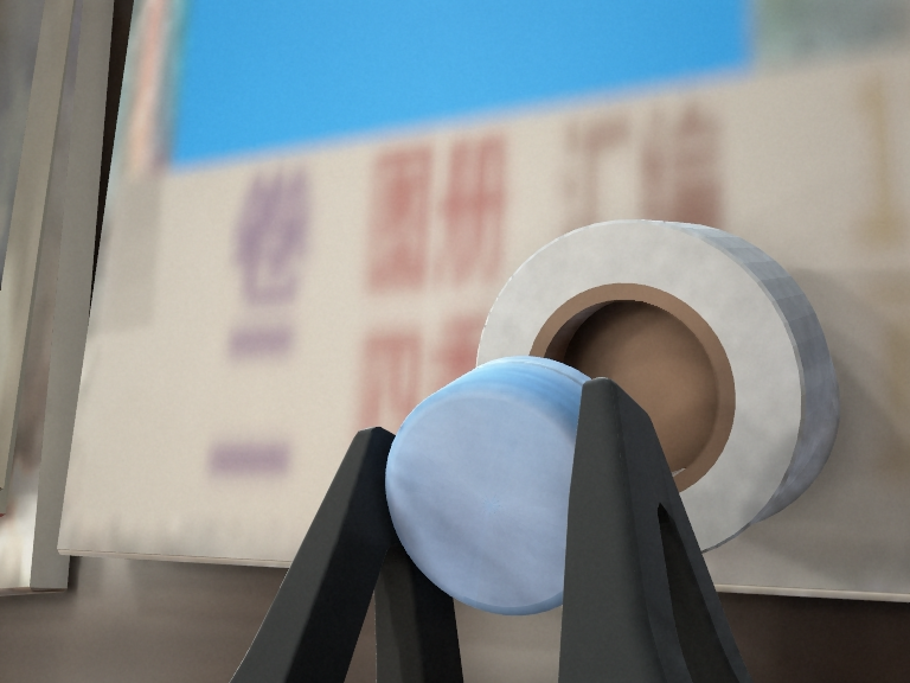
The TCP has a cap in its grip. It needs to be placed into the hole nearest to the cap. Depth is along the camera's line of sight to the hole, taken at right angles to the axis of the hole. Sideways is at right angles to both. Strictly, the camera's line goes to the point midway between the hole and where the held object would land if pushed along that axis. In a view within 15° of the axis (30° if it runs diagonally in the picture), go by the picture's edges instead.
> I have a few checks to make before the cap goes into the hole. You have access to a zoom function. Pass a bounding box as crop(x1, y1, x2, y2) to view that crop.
crop(330, 150, 860, 680)
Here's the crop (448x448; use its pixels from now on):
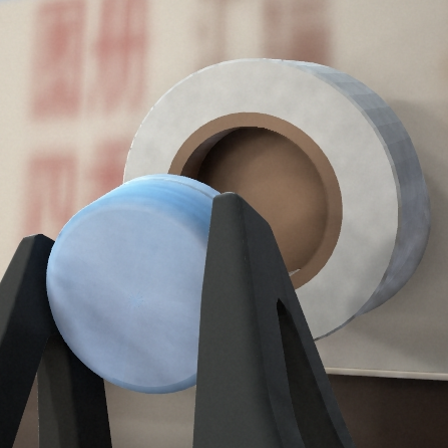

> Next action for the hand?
Tilt the cap's rear end 9 degrees toward the top of the picture and 3 degrees further from the camera, pivoting on its leading end. Move the cap 4.5 mm toward the top of the picture and 2.5 mm nearer to the camera. Then slide it straight in.
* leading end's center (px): [171, 265]
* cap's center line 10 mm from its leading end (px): [149, 286]
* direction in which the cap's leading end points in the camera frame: [0.41, -0.20, 0.89]
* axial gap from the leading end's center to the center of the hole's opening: 34.1 mm
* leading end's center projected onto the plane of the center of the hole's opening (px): [246, 231]
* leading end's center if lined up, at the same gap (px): [172, 234]
